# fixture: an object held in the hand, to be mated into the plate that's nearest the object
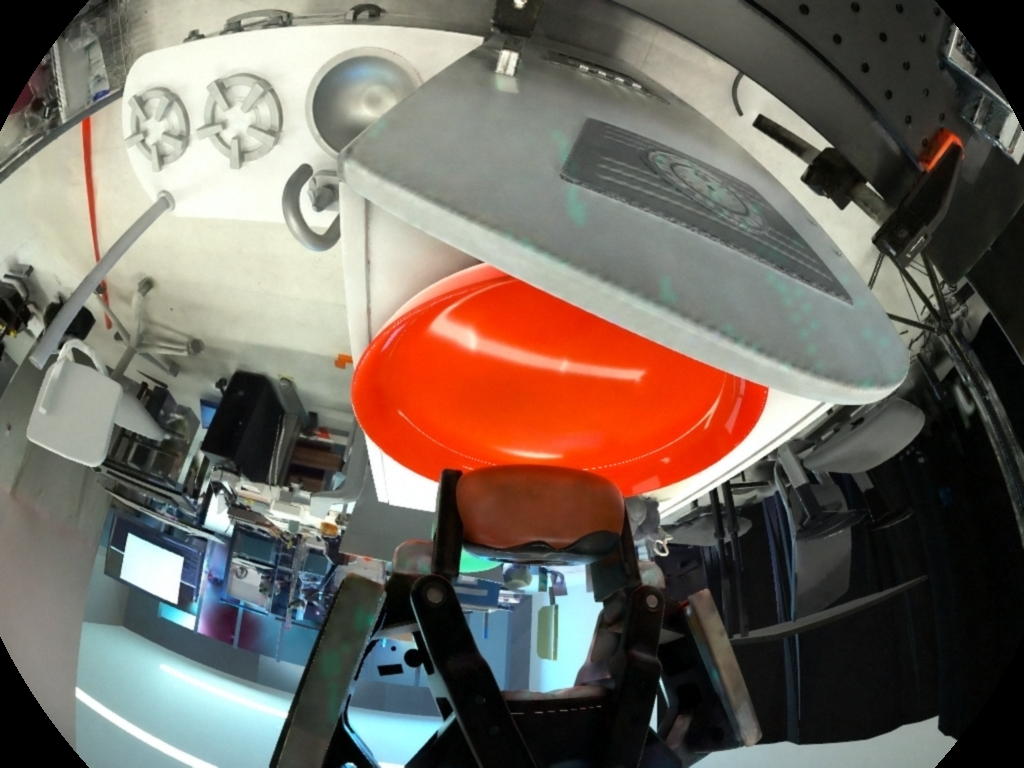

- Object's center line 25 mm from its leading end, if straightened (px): [535, 552]
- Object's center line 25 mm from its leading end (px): [532, 554]
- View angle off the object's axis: 76 degrees
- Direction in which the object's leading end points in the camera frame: [0.08, -0.88, 0.47]
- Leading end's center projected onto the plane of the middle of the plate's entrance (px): [538, 409]

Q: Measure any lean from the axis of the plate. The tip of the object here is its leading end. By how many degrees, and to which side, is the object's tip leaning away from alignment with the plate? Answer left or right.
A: 3 degrees, right

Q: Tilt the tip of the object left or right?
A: Left
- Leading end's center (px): [537, 483]

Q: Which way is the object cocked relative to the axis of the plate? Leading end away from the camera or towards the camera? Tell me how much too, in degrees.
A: Towards, 8 degrees

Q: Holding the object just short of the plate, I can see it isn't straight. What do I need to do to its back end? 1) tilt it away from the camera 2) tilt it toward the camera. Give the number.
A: 2
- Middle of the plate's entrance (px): [560, 437]

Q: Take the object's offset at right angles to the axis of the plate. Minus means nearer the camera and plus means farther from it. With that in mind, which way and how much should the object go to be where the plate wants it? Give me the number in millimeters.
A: +23 mm

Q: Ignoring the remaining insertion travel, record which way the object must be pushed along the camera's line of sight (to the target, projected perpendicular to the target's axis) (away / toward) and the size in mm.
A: Away, 23 mm
